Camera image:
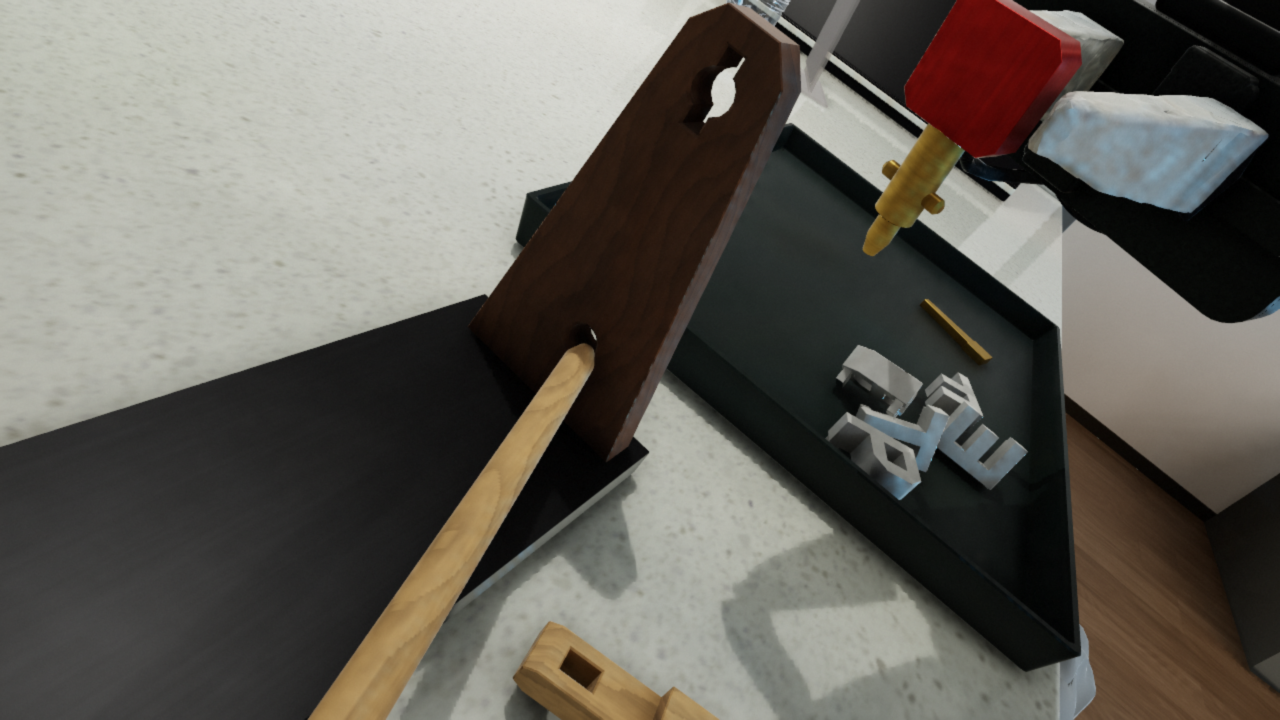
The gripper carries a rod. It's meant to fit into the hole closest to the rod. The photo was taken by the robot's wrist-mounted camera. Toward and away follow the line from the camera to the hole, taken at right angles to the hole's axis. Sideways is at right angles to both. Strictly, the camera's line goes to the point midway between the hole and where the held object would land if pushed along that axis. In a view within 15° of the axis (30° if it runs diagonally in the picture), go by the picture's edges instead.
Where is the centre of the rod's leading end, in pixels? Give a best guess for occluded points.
(584, 352)
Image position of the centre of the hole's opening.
(581, 340)
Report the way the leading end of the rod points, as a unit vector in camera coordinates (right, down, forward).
[0.19, -0.40, 0.89]
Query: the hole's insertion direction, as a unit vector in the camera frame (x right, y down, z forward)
[0.50, -0.28, 0.82]
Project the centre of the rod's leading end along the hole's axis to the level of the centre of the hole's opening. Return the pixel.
(593, 348)
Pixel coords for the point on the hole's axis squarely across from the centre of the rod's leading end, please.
(573, 344)
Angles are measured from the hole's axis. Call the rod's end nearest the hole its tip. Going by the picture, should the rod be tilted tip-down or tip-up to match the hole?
tip-down
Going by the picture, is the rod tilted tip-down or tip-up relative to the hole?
tip-up
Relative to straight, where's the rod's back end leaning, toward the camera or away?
It's leaning toward the camera.
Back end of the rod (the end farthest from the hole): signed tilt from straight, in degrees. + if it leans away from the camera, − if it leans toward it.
-13.9°
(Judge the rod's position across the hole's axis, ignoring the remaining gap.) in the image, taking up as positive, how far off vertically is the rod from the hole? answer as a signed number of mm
-3.1 mm
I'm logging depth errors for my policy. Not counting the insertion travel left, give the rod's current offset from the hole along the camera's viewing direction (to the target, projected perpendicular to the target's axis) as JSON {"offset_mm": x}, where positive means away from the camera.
{"offset_mm": -2.3}
